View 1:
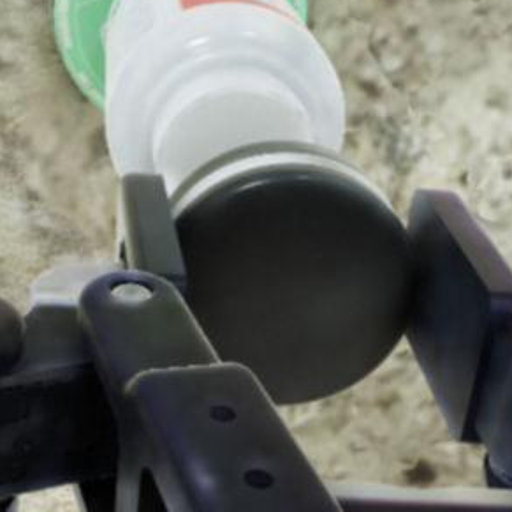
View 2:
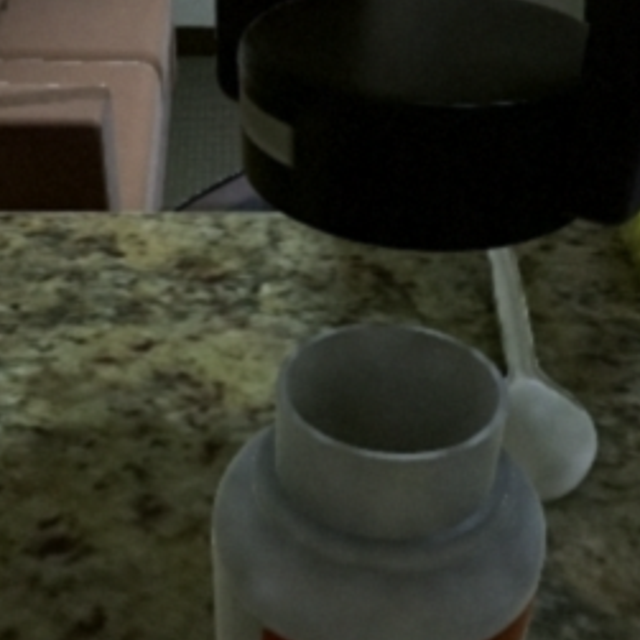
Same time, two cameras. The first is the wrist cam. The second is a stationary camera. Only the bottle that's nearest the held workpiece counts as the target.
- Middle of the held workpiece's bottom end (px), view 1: (273, 254)
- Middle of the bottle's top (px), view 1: (238, 166)
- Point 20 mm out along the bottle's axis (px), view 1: (252, 208)
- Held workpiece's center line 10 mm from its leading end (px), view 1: (282, 284)
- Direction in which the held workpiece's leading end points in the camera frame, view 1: [-0.01, -0.38, 0.92]
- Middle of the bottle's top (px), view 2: (392, 384)
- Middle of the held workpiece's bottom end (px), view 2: (419, 166)
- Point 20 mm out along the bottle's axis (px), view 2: (406, 254)
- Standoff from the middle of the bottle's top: 32.9 mm
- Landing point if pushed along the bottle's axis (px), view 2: (394, 398)
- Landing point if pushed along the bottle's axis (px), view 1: (247, 179)
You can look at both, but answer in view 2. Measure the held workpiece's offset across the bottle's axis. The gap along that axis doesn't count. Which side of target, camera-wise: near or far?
Near.
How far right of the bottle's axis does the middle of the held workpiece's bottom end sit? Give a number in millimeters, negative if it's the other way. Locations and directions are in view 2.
0.4
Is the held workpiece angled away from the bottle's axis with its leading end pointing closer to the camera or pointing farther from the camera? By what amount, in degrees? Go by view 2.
Farther, 1°
